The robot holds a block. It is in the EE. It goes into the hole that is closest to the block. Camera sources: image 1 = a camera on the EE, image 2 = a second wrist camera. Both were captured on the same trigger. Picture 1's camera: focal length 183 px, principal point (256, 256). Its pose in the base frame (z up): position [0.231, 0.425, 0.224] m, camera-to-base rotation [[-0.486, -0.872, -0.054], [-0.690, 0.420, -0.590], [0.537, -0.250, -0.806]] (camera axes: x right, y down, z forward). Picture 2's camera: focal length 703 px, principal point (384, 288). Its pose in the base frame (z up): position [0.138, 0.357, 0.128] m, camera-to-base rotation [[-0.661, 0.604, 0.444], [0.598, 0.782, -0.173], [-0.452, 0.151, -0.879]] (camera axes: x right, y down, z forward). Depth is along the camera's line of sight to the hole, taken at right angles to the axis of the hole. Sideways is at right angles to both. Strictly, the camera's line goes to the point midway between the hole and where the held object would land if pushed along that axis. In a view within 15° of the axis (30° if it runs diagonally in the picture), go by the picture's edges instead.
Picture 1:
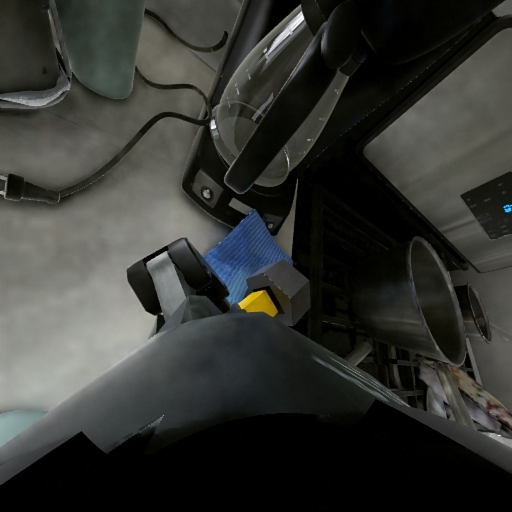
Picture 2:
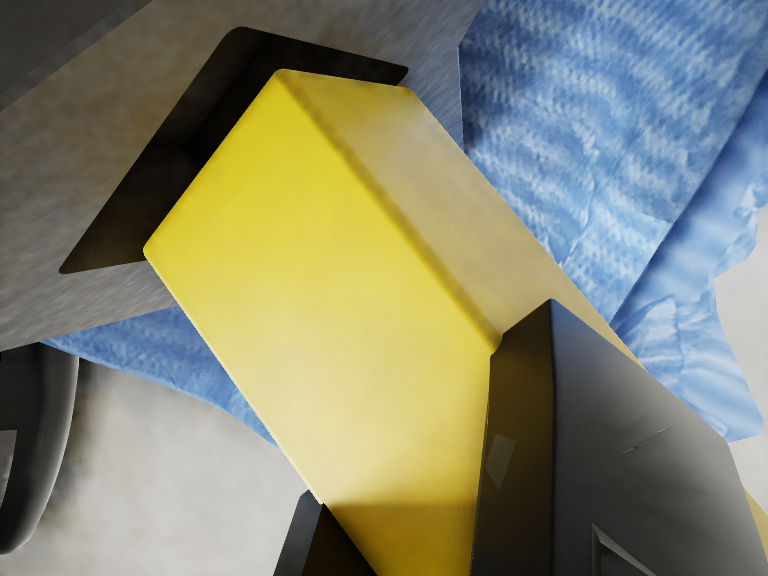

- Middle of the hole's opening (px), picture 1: (267, 301)
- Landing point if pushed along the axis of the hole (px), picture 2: (280, 161)
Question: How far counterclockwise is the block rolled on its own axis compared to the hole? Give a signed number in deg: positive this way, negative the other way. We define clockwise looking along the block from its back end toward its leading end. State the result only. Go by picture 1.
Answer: 1
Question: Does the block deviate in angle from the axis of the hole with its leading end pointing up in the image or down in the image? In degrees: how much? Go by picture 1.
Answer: 0°
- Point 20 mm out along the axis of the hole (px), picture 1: (254, 312)
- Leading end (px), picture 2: (281, 161)
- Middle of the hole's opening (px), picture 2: (248, 163)
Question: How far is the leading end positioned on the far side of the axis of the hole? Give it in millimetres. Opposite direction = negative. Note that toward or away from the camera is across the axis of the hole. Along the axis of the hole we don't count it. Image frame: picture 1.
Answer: 5.4
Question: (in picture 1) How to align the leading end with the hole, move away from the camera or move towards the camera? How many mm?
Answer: 5.4 mm towards
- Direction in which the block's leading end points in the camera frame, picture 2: [-0.60, -0.78, 0.18]
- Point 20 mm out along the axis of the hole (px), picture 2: (357, 308)
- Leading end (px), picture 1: (264, 301)
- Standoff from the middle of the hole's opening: 0.1 mm
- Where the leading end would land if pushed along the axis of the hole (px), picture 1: (264, 301)
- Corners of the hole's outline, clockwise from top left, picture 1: (252, 289), (269, 285), (285, 314), (266, 314)
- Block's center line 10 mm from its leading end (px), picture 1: (258, 307)
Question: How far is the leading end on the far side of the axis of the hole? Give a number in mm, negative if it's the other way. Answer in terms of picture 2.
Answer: 4.8
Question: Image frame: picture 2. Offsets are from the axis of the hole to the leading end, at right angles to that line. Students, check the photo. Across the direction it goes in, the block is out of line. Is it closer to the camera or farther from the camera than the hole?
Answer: Farther
